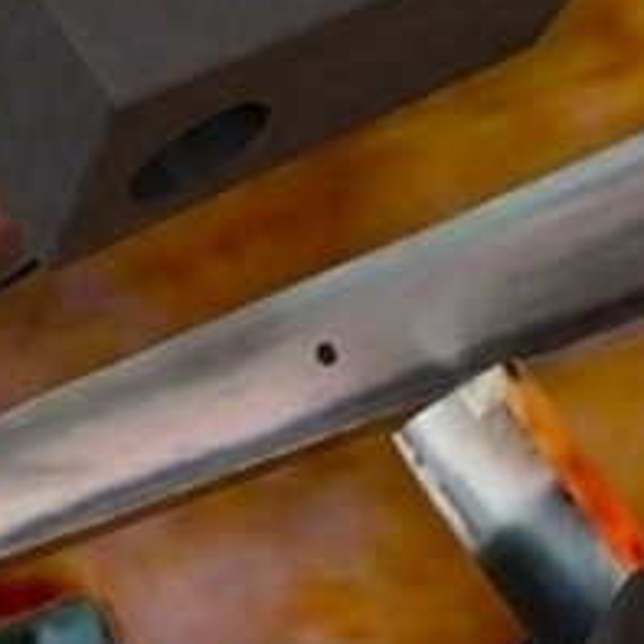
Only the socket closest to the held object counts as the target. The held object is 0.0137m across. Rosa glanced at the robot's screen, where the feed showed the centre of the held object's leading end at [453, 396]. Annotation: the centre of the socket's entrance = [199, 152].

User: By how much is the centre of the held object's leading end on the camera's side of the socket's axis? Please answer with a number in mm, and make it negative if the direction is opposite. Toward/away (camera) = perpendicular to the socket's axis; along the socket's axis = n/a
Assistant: -4.5
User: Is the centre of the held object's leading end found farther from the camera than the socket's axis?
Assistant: Yes
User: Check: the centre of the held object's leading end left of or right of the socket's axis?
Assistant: Right
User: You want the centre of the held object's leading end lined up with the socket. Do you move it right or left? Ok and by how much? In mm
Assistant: 6.1 mm left
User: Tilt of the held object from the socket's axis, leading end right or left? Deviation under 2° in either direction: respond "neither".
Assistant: neither
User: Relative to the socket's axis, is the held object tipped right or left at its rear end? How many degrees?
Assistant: 0°
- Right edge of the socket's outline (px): [270, 106]
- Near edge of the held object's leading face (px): [450, 388]
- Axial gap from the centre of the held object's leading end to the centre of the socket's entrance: 29.5 mm
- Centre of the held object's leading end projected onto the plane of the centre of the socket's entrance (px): [266, 126]
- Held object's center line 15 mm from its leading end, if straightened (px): [551, 536]
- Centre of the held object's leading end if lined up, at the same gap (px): [392, 431]
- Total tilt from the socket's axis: 1°
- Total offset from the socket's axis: 7.6 mm
